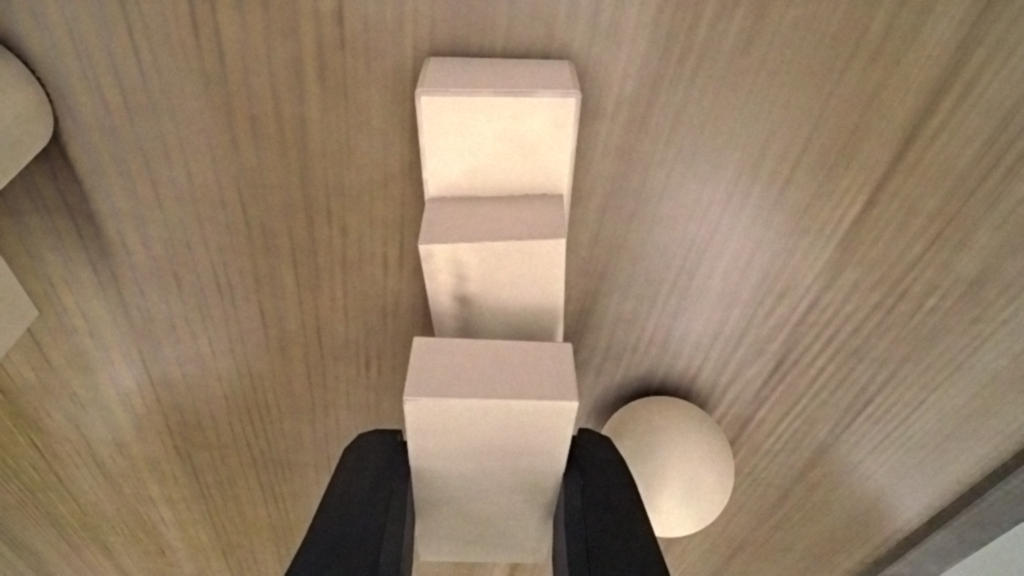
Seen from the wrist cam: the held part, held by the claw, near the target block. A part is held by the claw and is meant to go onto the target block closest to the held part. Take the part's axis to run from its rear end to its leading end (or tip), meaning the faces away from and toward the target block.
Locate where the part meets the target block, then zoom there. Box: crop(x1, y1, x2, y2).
crop(250, 90, 710, 550)
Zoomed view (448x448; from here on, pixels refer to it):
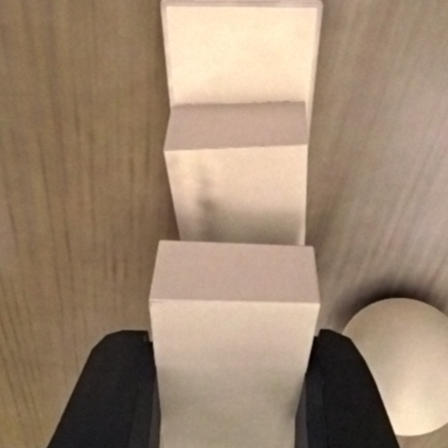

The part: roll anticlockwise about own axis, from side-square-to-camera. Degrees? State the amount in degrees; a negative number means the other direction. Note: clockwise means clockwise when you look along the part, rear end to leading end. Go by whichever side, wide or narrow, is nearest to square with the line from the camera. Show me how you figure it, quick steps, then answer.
Across its leading end, its midline runs from [165, 335] to [297, 338]
Square to the camera, that would run from [165, 336] to [297, 337]
So it's rolled about 1° clockwise
Answer: -1

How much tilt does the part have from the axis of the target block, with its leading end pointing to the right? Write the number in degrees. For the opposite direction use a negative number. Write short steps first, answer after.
Leading end at [231, 336]
10 mm back along its center line: [231, 376]
If it were straight, that would be at [231, 377]
The difference has a component of 0.5 px to the left
At about 4.71 px/mm, that's 0.5 / 4.71 = 0.1 mm
Its rear end leans asin(0.1 / 10) = 1° that way, so its leading end points to the right
Answer: 1

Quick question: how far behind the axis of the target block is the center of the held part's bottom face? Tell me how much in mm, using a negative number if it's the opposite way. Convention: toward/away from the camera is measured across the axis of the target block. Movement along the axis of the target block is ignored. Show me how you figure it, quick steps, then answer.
Leading end at [231, 336], target block at [243, 250]
Gap along the axis ≈ 13.9 mm
Pushed straight on, it lands at [232, 286]
Its miss has a component of 36.1 px away from the viewer
Scale that way ≈ 2.71 px/mm
Offset = 36.1 / 2.71 = 13.3 mm
Answer: 13.3

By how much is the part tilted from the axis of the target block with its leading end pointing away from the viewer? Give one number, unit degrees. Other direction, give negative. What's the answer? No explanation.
2

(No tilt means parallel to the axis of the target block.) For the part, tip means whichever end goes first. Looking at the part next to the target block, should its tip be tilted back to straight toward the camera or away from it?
Its tip should be tilted back toward the camera.

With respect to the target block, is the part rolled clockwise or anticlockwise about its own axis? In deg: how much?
6° clockwise

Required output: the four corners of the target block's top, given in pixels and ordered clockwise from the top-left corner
[160, 149], [309, 142], [303, 323], [195, 328]

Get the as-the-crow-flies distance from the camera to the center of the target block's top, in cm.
13.4 cm
